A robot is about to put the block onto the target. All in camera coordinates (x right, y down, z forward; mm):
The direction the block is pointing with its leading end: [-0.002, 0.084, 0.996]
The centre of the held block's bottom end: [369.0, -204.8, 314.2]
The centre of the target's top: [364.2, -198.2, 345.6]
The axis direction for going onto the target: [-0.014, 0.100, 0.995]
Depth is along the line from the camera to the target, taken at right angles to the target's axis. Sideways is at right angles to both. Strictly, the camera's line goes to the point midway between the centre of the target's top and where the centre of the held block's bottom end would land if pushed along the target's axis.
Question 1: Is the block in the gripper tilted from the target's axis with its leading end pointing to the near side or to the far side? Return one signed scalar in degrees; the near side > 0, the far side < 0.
-1

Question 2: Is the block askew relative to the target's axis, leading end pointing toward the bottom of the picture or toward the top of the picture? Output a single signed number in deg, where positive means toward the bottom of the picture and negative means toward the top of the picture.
0

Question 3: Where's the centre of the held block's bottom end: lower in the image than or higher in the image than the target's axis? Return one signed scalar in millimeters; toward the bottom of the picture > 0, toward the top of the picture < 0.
-0.6

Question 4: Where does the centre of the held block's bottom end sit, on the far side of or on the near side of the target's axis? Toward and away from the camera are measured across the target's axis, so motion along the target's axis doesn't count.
far side
